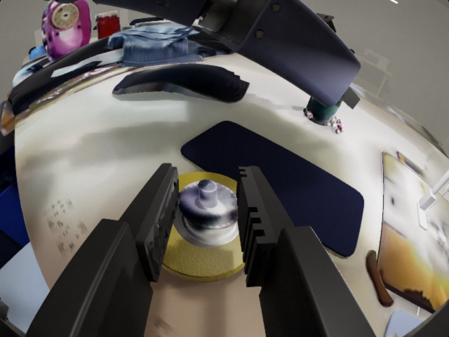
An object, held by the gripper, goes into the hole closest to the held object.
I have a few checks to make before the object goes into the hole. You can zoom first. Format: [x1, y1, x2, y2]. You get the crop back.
[130, 150, 310, 330]
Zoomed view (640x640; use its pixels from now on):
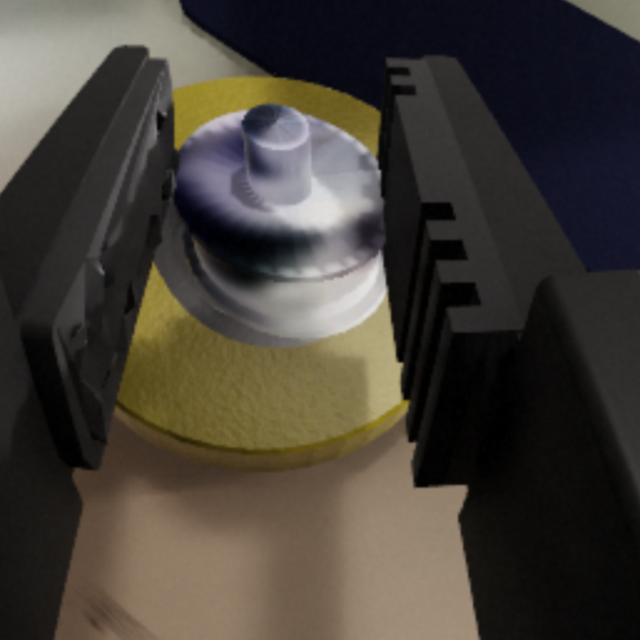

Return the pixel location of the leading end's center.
(285, 246)

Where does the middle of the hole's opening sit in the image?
(258, 235)

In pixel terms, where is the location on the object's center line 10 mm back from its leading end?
(284, 180)

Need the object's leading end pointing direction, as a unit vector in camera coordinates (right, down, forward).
[-0.04, 0.82, 0.57]

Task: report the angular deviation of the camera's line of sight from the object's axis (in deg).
40.1°

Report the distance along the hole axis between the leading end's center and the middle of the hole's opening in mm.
23.3 mm

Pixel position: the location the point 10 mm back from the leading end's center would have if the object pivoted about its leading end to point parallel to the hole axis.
(289, 195)

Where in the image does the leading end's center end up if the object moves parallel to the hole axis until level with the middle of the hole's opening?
(278, 328)

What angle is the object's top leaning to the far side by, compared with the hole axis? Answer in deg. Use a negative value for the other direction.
10.8

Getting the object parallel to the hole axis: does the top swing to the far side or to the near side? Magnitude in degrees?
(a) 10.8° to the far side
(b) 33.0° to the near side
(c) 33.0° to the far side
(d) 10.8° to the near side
d

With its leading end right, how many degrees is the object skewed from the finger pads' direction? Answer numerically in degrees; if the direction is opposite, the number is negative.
0.9

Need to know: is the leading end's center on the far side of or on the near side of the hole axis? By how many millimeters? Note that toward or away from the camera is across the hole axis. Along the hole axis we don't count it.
Near side, 14.7 mm

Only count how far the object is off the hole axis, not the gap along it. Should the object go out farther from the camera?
Yes

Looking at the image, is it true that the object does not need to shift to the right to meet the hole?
Yes

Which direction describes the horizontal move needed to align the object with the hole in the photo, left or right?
Left

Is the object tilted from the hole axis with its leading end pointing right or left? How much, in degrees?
Right, 3.2°

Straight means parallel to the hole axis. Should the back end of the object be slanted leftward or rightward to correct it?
It should be slanted rightward.
